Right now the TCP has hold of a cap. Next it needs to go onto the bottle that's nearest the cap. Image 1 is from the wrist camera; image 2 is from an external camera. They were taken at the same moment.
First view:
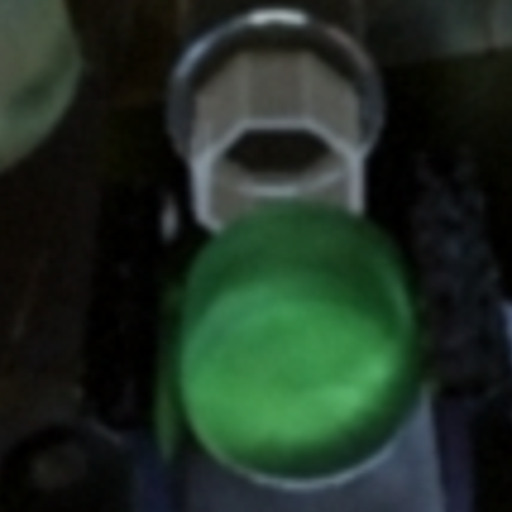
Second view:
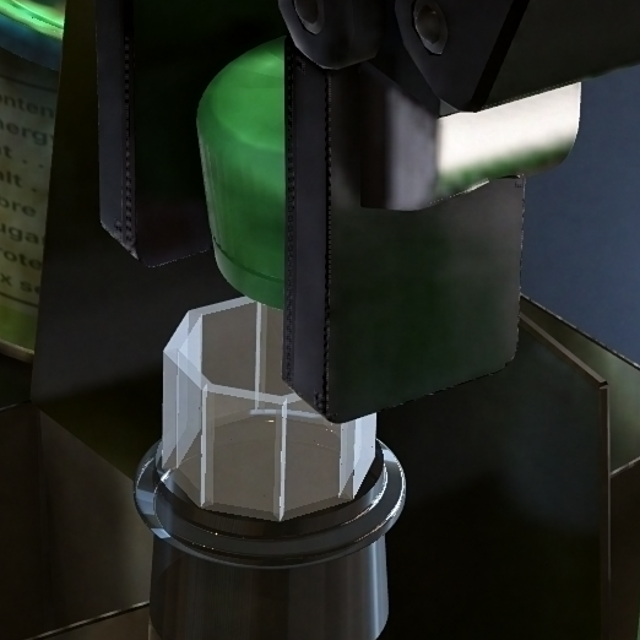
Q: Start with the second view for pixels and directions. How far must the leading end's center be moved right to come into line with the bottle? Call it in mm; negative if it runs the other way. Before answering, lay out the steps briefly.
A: Leading end at [348, 239], bottle at [272, 346]
Gap along the axis ≈ 8.6 mm
Pushed straight on, it lands at [346, 316]
Its miss has a component of 73.3 px right
Scale that way ≈ 10.38 px/mm
Offset = 73.3 / 10.38 = 7.1 mm
So: -7.1
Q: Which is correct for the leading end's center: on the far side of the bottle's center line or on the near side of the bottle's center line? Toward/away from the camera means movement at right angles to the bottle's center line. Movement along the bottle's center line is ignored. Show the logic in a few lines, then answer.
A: The second view: leading end at [348, 239], bottle at [272, 346]
The first view: leading end at [299, 300], bottle at [279, 188]
Let g be the gap along the axis, d the offset away from the second view's camera, and s the offset to the right in the second view
s ≈ 7.1 mm
In the second view it looks 10.5 mm out along the axis: 0.86 g + 0.52 d - 0.01 s = 10.5
In the first view it looks 1.6 mm across the axis (right is positive): 0.86 d - 0.51 s = 1.6
Solving: g = 8.6 mm, d = 6.1 mm
So: Far side
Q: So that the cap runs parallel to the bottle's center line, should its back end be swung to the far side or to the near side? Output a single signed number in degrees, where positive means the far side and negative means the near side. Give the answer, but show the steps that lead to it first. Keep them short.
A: Leading end at [348, 239]
10 mm back along its center line: [336, 152]
If it were straight, that would be at [350, 147]
The difference has a component of 4.3 px to the near side
At about 5.02 px/mm, that's 4.3 / 5.02 = 0.9 mm
Its back end leans asin(0.9 / 10) = 5° that way, so its leading end points to the far side
So: +5
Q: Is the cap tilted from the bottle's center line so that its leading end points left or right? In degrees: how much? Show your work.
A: Leading end at [348, 239]
10 mm back along its center line: [336, 152]
If it were straight, that would be at [350, 147]
The difference has a component of 13.9 px left
At about 10.56 px/mm, that's 13.9 / 10.56 = 1.3 mm
Its back end leans asin(1.3 / 10) = 7° that way, so its leading end points right
So: 7° right
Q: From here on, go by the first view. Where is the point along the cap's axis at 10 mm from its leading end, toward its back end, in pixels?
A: [301, 353]
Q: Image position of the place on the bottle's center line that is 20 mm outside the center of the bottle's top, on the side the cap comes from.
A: [285, 309]
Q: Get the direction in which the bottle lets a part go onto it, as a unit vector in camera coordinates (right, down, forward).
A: [-0.08, -0.46, 0.88]
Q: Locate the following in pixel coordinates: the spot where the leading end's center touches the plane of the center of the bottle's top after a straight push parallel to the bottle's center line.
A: [296, 250]
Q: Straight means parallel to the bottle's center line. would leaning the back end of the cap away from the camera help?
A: yes
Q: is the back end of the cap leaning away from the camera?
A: no
